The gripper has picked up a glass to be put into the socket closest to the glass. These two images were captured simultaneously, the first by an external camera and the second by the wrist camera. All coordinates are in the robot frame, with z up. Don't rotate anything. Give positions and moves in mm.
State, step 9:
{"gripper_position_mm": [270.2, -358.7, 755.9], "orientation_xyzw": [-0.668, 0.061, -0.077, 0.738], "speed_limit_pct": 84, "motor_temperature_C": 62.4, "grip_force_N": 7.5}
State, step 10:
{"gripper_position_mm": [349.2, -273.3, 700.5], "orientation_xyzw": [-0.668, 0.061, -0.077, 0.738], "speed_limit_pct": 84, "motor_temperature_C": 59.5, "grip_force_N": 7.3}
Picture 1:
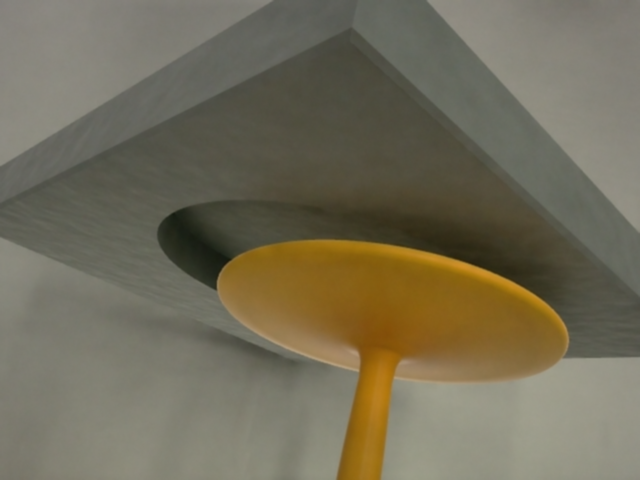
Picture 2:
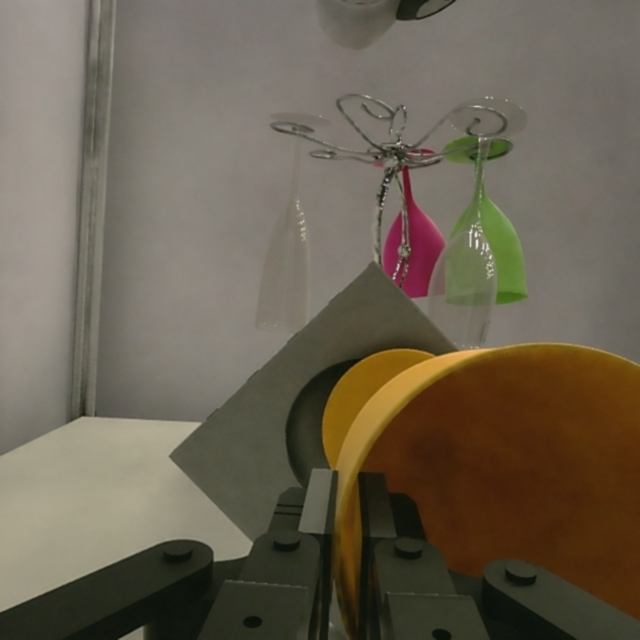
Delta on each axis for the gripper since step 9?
[79.0, 85.4, -55.4]
